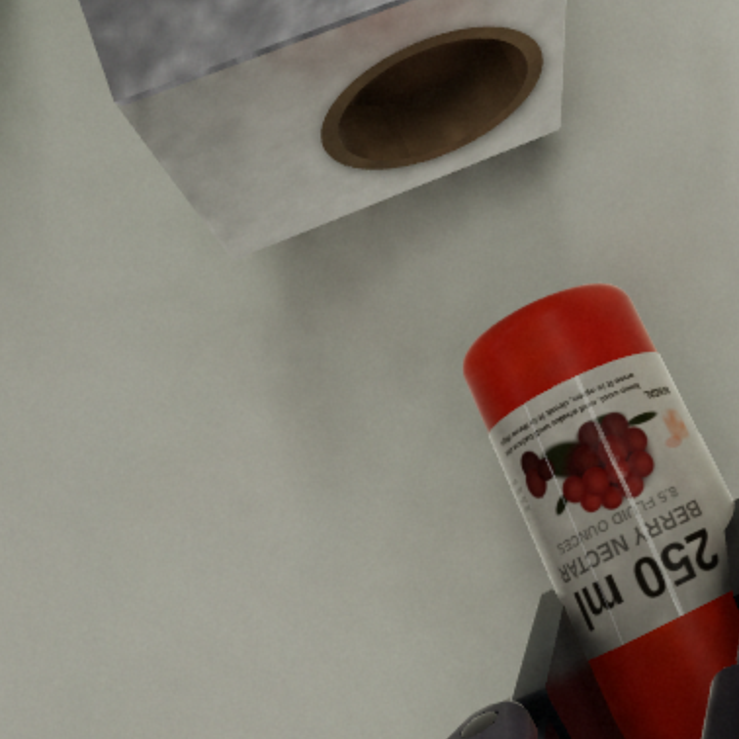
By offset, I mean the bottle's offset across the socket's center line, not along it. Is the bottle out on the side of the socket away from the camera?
Yes
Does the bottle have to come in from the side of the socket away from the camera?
Yes
